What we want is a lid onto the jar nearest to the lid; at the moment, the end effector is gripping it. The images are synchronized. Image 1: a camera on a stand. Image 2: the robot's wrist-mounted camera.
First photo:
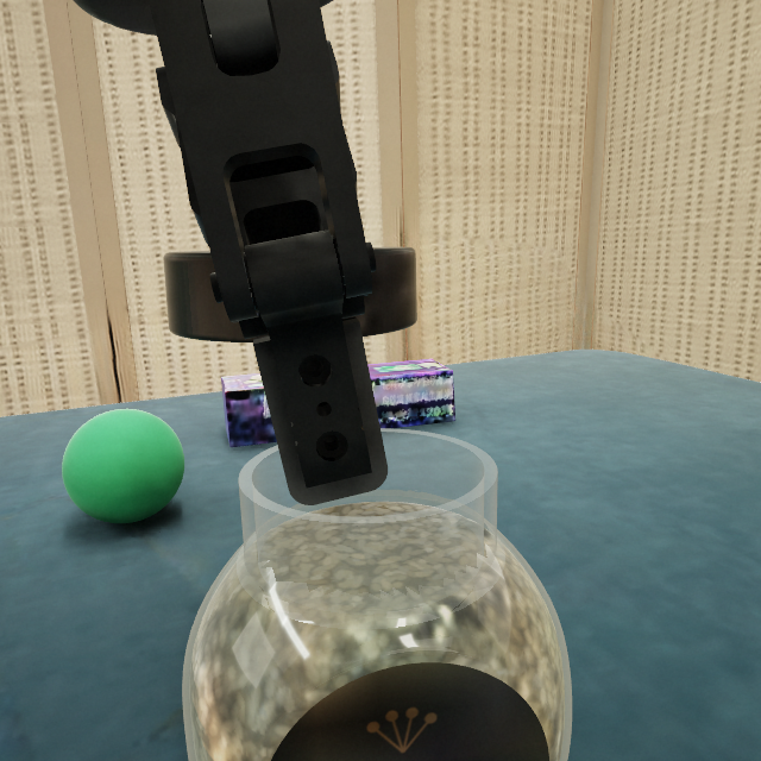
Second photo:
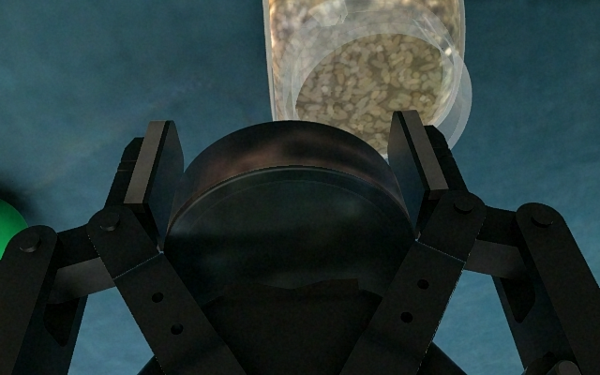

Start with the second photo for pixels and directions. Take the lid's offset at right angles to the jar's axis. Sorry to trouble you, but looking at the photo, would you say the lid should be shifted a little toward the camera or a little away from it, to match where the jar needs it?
toward
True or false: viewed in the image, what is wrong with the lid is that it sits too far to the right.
False
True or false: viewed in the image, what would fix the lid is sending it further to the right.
True
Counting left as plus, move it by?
-33.2 mm
